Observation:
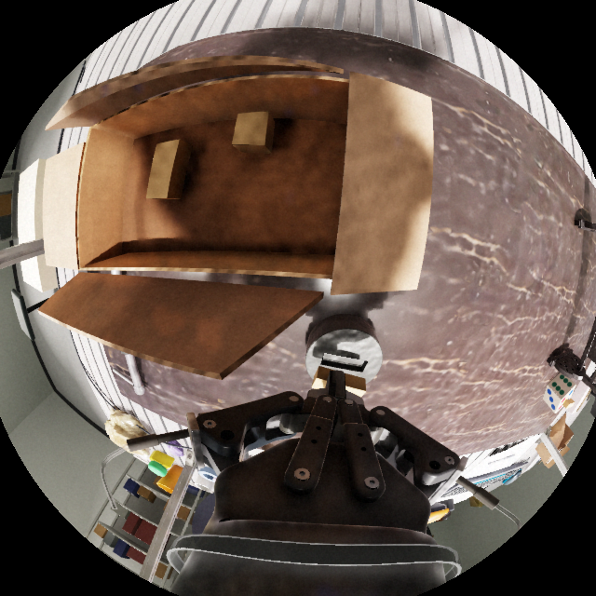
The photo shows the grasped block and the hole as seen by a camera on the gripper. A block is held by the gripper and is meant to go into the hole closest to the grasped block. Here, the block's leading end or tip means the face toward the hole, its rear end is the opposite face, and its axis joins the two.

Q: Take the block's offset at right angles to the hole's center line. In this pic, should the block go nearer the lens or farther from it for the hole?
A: Farther
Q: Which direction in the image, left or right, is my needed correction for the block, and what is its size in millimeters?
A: Right, 5.2 mm
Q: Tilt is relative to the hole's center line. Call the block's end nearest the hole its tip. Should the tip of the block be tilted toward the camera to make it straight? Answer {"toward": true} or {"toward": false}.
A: {"toward": false}
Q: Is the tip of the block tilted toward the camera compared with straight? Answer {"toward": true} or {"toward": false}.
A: {"toward": true}
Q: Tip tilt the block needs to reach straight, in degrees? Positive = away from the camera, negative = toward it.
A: +3°
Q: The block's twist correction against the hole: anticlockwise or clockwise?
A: The twist correction is anticlockwise.
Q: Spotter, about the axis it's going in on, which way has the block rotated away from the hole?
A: Clockwise
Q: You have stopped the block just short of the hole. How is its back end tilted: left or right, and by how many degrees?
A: Left, 6°
